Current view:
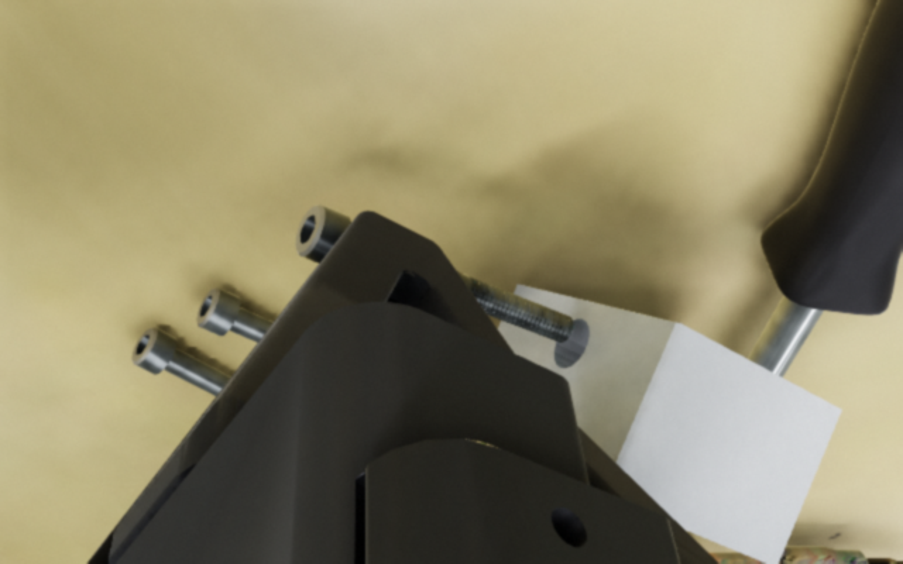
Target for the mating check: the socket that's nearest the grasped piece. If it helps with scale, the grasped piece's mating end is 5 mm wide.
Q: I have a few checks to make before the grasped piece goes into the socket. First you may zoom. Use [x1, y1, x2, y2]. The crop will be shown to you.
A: [460, 240, 620, 400]
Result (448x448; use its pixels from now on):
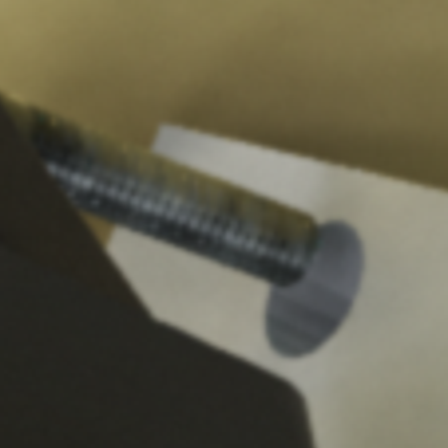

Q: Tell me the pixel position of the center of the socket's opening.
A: (313, 289)

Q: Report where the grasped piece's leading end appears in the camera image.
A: (297, 251)

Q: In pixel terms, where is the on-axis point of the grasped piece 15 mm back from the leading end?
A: (110, 178)

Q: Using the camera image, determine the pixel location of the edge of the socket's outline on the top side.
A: (347, 221)

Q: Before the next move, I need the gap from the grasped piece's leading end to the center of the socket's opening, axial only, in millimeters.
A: 1 mm

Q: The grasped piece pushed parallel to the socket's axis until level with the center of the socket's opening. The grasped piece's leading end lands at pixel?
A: (313, 258)

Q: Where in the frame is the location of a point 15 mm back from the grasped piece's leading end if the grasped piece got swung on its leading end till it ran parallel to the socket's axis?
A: (107, 157)

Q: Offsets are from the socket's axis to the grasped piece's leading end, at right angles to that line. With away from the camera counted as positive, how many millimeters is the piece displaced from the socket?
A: 2 mm

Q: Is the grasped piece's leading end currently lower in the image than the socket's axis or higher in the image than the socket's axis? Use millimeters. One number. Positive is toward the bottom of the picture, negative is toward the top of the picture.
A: -2

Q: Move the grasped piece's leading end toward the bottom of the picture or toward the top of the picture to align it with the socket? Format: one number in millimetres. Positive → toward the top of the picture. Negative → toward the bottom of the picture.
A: -2

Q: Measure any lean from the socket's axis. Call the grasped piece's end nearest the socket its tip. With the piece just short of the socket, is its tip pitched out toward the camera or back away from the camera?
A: Back away from the camera

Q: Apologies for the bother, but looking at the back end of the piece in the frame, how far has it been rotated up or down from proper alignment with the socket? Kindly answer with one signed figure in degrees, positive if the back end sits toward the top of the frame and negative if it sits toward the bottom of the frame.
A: -4°

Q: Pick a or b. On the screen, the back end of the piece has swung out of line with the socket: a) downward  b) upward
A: a

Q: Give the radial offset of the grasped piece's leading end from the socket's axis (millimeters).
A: 2 mm
